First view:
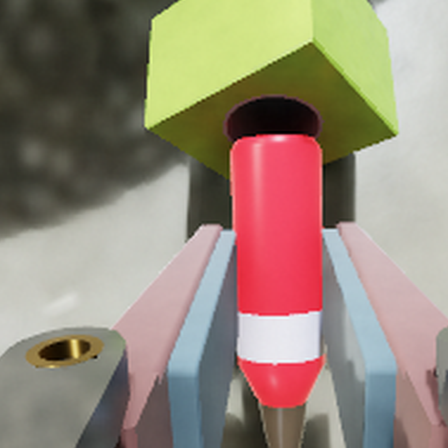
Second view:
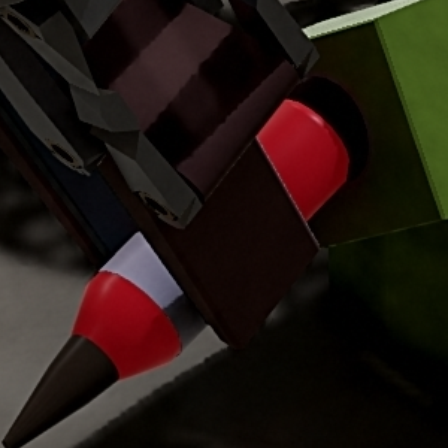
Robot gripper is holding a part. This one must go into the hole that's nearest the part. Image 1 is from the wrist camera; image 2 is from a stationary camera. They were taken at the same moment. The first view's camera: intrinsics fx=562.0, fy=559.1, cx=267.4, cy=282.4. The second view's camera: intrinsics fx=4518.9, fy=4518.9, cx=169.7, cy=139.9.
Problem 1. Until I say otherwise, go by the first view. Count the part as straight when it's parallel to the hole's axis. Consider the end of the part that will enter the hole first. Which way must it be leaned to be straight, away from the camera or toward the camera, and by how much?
Away from the camera, 27°
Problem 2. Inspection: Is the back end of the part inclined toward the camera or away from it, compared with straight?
The back end is inclined 27° away from the camera.
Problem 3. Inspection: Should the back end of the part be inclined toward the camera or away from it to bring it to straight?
The back end should be inclined 27° toward the camera.
